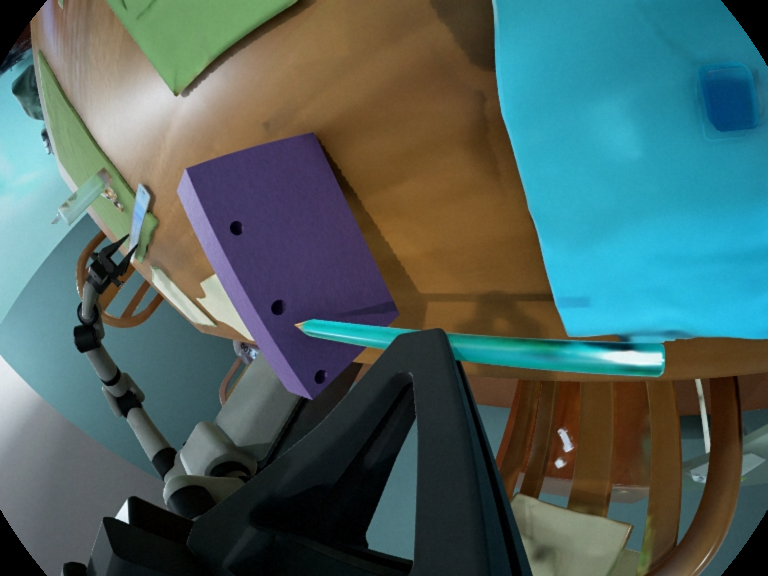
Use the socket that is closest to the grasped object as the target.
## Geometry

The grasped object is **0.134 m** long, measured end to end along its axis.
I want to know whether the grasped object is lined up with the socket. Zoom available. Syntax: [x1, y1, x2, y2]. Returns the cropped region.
[250, 280, 350, 380]
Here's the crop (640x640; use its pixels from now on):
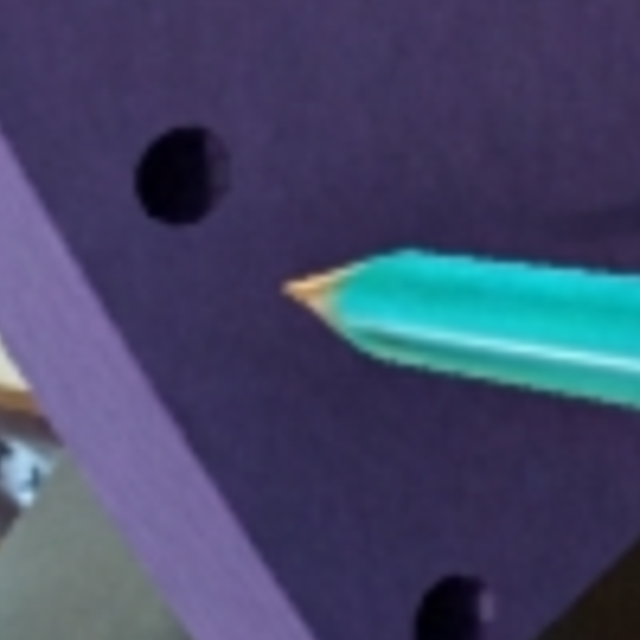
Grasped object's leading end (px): [287, 287]
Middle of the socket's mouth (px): [184, 175]
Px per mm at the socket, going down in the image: 13.5
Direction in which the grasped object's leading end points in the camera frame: [-0.74, 0.01, 0.68]
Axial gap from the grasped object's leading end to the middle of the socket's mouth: 9.1 mm
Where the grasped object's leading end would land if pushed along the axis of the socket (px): [230, 288]
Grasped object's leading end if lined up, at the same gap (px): [238, 168]
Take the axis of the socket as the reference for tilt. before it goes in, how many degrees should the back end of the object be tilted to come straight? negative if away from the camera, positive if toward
+2°
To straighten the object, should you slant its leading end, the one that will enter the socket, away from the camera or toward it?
away
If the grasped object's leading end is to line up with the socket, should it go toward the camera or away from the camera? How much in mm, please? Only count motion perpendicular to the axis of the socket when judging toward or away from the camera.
3.2 mm toward
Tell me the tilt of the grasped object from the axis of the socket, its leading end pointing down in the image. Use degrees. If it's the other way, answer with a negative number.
-5
